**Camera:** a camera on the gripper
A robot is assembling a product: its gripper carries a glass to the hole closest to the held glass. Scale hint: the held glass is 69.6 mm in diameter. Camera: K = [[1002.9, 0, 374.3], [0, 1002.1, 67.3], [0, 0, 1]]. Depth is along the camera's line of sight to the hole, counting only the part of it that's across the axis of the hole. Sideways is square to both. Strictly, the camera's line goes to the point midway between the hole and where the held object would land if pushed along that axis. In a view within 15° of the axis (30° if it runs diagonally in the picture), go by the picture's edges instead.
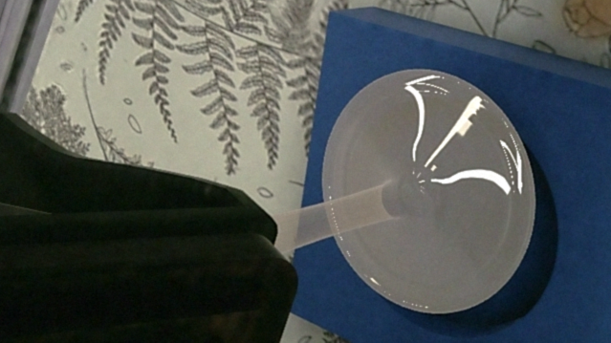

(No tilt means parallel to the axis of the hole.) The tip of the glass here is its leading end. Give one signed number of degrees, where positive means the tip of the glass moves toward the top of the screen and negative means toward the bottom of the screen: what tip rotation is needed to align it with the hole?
3
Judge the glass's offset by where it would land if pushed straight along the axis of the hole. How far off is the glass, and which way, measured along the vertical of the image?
9.3 mm toward the top
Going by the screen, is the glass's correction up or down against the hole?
The correction is down on the screen.
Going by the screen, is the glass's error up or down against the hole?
The error is up on the screen.
